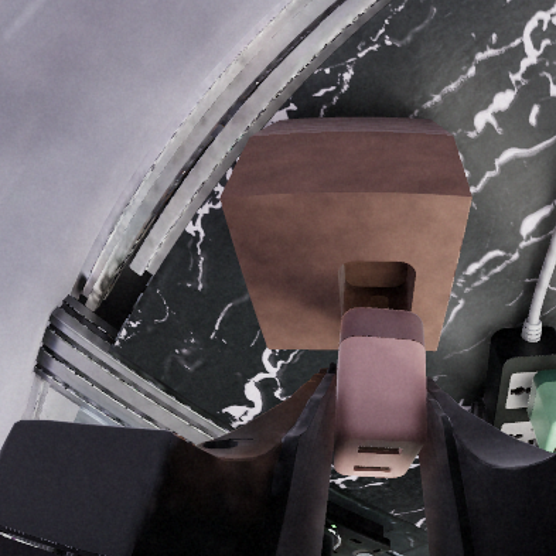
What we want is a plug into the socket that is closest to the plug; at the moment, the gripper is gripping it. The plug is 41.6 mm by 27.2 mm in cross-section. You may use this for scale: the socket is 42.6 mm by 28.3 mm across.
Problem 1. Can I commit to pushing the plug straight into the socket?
Not yet. Turn the plug 6° counterclockwise, as seen from its rear end. Then slide it straight in.

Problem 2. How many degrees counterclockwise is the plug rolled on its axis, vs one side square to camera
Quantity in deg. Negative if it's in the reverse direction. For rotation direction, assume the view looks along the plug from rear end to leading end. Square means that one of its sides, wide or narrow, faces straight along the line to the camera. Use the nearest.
-7

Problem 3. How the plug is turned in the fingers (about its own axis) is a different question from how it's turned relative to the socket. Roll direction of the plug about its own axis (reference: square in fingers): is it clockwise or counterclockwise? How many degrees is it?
Clockwise, 8°
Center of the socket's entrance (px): (376, 300)
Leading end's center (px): (377, 307)
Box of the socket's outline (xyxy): [336, 260, 417, 333]
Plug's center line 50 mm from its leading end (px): (376, 428)
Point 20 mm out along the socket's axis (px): (376, 342)
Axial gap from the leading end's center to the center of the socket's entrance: 3 mm
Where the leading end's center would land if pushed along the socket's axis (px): (377, 301)
